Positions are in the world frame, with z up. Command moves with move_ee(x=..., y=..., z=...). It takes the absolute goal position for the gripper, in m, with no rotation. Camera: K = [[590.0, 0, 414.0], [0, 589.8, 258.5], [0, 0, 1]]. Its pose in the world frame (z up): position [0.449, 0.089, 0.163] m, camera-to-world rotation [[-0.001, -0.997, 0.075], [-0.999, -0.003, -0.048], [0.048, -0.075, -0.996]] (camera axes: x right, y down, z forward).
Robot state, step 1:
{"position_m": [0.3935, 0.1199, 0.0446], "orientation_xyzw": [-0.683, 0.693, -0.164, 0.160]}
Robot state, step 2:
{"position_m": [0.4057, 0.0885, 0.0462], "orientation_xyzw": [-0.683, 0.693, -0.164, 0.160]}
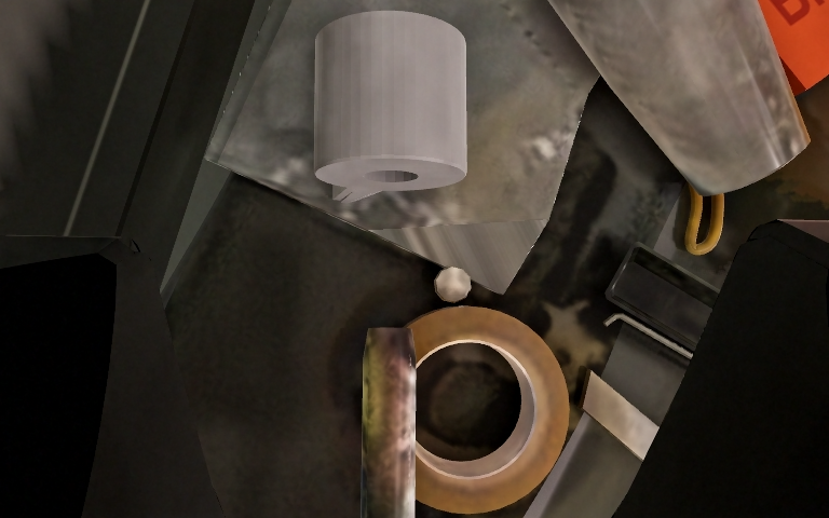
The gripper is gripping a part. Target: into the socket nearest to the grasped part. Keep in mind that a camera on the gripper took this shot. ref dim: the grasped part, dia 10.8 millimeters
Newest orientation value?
[-0.683, 0.693, -0.164, 0.160]

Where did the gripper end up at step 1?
[0.3935, 0.1199, 0.0446]

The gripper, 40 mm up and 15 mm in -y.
move_ee(x=0.4057, y=0.0735, z=0.0862)

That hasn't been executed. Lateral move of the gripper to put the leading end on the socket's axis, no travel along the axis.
move_ee(x=0.4057, y=0.0884, z=0.0435)
